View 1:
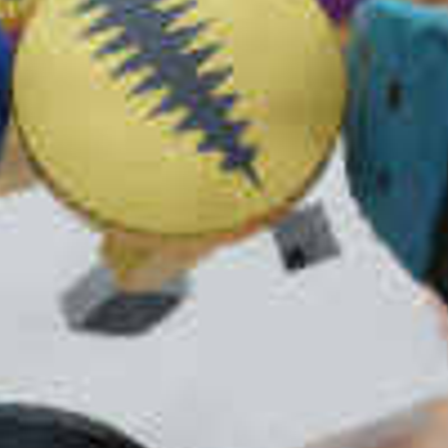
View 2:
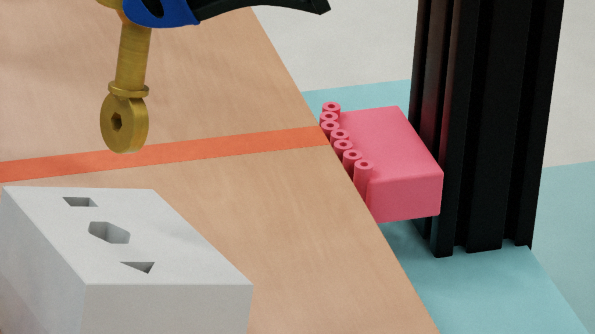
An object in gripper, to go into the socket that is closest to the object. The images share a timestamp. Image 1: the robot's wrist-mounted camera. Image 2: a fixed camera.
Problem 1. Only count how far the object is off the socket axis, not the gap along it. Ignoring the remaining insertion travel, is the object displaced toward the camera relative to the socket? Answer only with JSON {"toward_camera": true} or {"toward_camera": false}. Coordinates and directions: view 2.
{"toward_camera": false}
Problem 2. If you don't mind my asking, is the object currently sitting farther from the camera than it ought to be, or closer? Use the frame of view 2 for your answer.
farther
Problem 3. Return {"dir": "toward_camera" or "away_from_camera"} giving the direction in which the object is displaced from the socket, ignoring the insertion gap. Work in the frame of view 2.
{"dir": "away_from_camera"}
